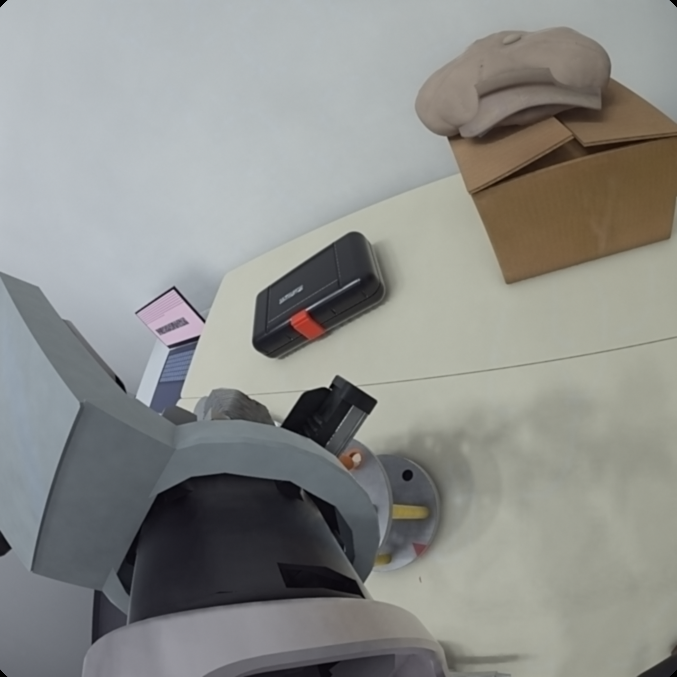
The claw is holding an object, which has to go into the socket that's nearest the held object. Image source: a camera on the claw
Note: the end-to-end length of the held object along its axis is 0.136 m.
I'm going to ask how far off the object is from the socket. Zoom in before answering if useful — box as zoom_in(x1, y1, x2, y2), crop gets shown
zoom_in(290, 410, 390, 510)
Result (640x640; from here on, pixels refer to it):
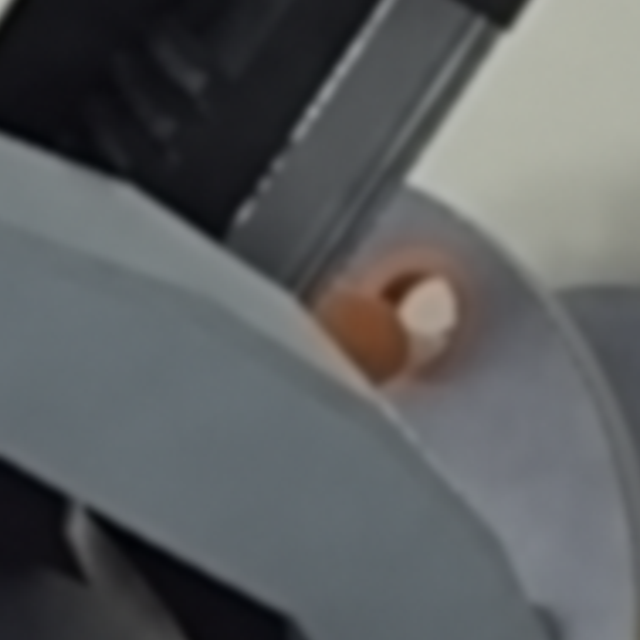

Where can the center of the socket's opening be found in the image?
(411, 318)

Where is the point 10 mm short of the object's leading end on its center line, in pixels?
(336, 335)

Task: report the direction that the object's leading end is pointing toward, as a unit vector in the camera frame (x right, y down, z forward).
[0.57, 0.46, 0.68]

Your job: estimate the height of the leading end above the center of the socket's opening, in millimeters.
6.2 mm

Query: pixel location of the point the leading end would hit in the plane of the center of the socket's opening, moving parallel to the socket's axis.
(410, 357)

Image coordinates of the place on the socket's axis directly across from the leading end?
(383, 309)

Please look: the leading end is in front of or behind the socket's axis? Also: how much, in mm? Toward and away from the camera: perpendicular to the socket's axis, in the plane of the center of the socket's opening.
In front, 1.7 mm

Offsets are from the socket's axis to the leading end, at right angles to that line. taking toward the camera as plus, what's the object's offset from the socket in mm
+1.7 mm
